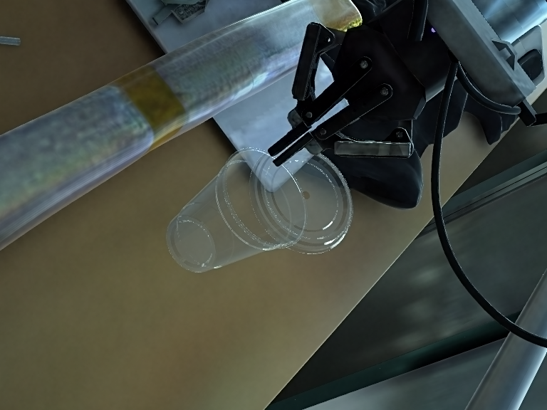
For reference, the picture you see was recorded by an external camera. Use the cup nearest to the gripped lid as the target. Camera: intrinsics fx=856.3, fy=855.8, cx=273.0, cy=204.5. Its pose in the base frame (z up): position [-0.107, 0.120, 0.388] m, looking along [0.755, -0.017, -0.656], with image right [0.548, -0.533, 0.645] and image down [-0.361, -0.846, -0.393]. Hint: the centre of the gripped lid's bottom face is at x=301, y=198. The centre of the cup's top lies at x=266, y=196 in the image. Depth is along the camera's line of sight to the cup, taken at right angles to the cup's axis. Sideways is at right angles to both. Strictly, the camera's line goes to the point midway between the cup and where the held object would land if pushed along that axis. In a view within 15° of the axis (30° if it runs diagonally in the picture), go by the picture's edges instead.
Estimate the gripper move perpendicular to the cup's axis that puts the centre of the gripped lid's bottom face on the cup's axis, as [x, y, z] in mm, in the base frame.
[-5.3, 16.2, 0.0]
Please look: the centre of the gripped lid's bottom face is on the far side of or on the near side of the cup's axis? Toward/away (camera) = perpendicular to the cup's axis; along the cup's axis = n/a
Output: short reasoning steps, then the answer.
Leading end at x=301, y=198, cup at x=266, y=196
Gap along the axis ≈ 25.5 mm
Pushed straight on, it lands at x=280, y=210
Its miss has a component of 4.5 px to the far side
Scale that way ≈ 0.79 px/mm
Offset = 4.5 / 0.79 = 5.7 mm
Final answer: Far side
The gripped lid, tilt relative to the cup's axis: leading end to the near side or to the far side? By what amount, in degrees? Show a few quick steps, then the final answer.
If it were straight, the gripped lid would be seen about 51° from end-on
It's seen about 38° from end-on
Its tail end leans 51 - 38 = 13° to the near side, so its leading end points to the far side
Final answer: 13° to the far side
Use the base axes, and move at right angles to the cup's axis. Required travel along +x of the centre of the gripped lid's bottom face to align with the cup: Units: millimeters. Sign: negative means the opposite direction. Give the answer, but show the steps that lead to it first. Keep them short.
Move toward the bottom of the picture ≈ -16.1 mm, along [-0.02, -1.00, 0.00]
Move to the far side ≈ -5.7 mm, along [1.00, -0.02, 0.00]
x: -16.1 × -0.02 + -5.7 × 1.0 = -5.4 mm
Final answer: -5.4
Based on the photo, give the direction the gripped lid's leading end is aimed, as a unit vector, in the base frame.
[0.21, -0.08, -0.97]
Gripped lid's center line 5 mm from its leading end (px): x=304, y=196
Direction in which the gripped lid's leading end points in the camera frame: [-0.47, 0.37, 0.80]
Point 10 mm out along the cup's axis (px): x=274, y=191
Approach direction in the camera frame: [-0.64, 0.39, 0.66]
